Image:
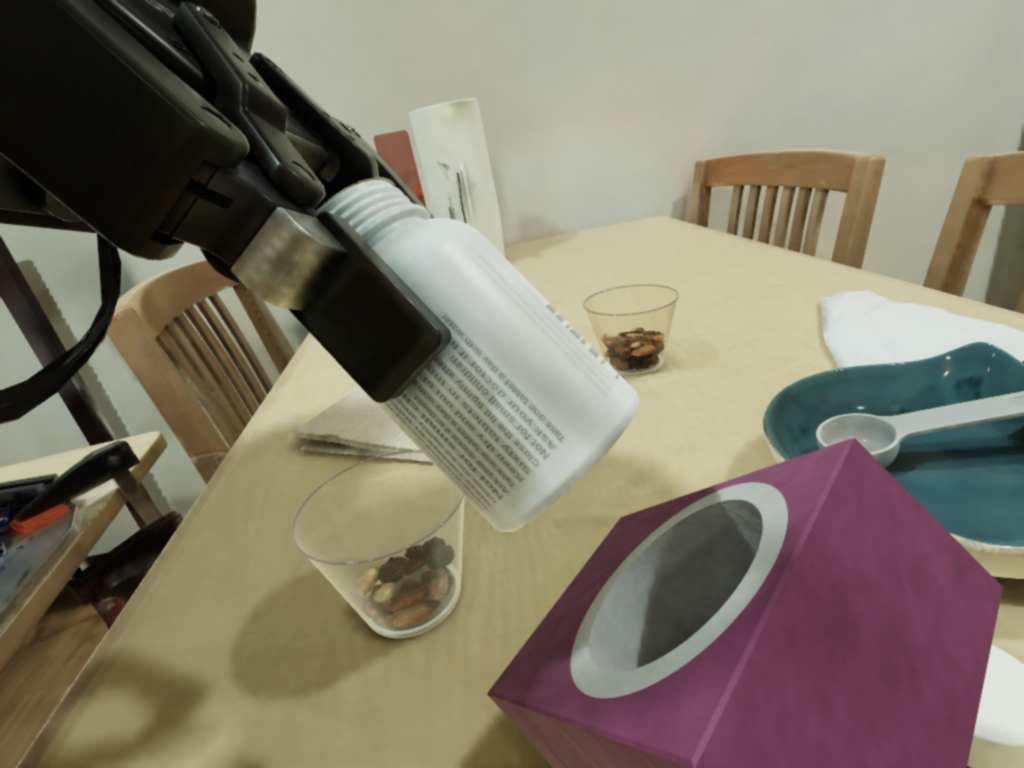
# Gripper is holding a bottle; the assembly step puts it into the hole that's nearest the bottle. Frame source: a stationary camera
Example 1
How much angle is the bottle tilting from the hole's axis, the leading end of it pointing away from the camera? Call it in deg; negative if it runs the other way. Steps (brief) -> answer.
If it were straight, the bottle would be seen about 82° from end-on
It's seen about 81° from end-on
Its back end leans 82 - 81 = 1° nearer to the camera, so its leading end points further from the camera
Final answer: 1
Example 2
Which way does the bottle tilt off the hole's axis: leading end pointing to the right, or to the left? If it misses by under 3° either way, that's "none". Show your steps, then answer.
Leading end at (572, 466)
30 mm back along its center line: (493, 384)
If it were straight, that would be at (494, 383)
The difference has a component of 1.1 px to the left
At about 3.78 px/mm, that's 1.1 / 3.78 = 0.3 mm
Its back end leans asin(0.3 / 30) = 1° that way, so its leading end points to the right
Final answer: none
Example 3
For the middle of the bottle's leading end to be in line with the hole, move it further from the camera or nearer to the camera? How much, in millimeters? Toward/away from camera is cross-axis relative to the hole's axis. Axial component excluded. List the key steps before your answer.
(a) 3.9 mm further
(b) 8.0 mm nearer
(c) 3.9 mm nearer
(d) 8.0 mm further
Leading end at (572, 466), hole at (669, 578)
Gap along the axis ≈ 34.4 mm
Pushed straight in, it lands at (665, 564)
Its miss has a component of 12.8 px further from the camera
Scale that way ≈ 1.61 px/mm
Offset = 12.8 / 1.61 = 8.0 mm
Final answer: b
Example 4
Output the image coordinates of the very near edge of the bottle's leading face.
(585, 478)
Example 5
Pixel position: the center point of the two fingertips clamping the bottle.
(464, 365)
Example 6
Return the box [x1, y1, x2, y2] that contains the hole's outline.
[589, 499, 762, 671]
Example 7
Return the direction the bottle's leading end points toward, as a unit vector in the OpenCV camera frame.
[0.70, 0.72, -0.04]
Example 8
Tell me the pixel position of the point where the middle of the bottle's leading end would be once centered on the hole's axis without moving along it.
(571, 474)
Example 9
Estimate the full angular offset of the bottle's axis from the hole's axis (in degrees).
1°
